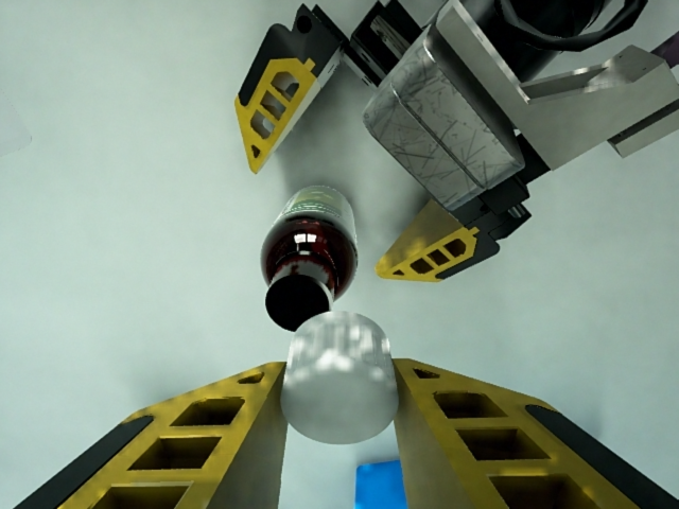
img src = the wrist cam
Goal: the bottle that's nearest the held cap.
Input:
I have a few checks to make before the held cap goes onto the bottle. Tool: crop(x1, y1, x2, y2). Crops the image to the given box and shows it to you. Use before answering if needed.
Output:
crop(170, 239, 440, 509)
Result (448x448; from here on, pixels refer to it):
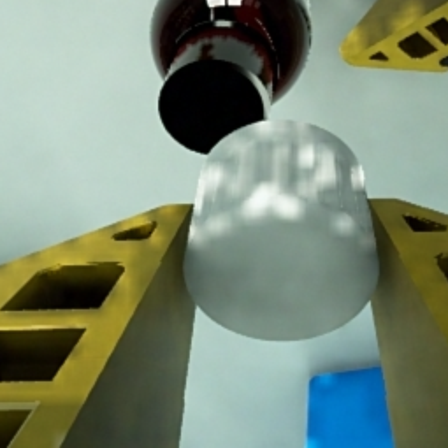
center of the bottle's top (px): x=214, y=109
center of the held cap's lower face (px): x=281, y=187
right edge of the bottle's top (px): x=271, y=116
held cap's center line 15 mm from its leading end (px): x=281, y=254
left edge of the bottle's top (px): x=157, y=103
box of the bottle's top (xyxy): [157, 59, 271, 156]
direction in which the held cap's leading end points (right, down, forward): [0.01, -0.42, 0.91]
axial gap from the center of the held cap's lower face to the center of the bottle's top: 25.4 mm
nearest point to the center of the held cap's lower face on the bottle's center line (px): x=197, y=185
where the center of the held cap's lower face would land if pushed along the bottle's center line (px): x=282, y=111
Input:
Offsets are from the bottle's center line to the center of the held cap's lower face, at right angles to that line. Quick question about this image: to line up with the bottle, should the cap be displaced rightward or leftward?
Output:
It should be displaced leftward.
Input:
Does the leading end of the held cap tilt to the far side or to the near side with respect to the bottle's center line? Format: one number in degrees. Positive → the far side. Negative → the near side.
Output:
-2
